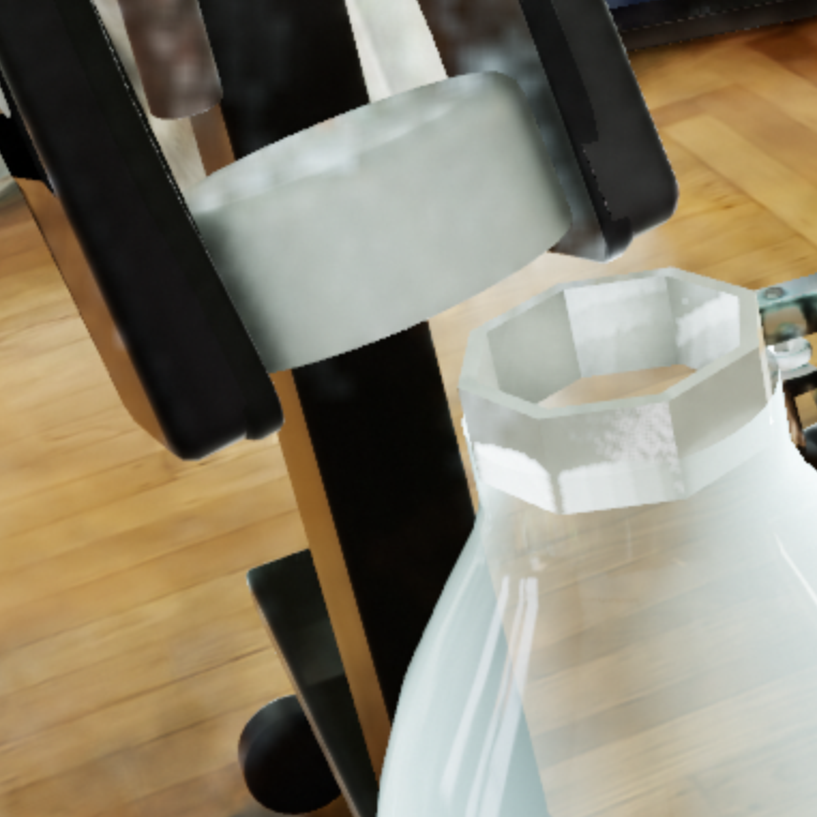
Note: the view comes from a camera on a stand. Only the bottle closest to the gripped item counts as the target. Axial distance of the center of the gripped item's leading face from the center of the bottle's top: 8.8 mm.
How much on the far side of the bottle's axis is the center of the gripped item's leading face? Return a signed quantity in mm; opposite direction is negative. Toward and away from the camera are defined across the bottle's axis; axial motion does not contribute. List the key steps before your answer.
Leading end at (389, 291), bottle at (608, 337)
Gap along the axis ≈ 8.8 mm
Pushed straight on, it lands at (415, 394)
Its miss has a component of 11.8 px closer to the camera
Scale that way ≈ 5.78 px/mm
Offset = 11.8 / 5.78 = 2.0 mm
Answer: -2.0

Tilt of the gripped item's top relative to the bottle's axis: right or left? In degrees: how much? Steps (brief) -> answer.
Leading end at (389, 291)
10 mm back along its center line: (336, 167)
If it were straight, that would be at (357, 167)
The difference has a component of 22.2 px left
At about 13.8 px/mm, that's 22.2 / 13.8 = 1.6 mm
Its top leans asin(1.6 / 10) = 9° that way, so its leading end points right
Answer: Left, 9°

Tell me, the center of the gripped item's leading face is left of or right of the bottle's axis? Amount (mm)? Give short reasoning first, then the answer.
Leading end at (389, 291), bottle at (608, 337)
Gap along the axis ≈ 8.8 mm
Pushed straight on, it lands at (415, 394)
Its miss has a component of 201.1 px left
Scale that way ≈ 13.08 px/mm
Offset = 201.1 / 13.08 = 15.4 mm
Answer: Left, 15.4 mm

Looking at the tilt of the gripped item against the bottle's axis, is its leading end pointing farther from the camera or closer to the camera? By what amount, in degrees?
Closer, 12°

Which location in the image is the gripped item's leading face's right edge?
(574, 216)

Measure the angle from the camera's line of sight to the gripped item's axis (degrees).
79°
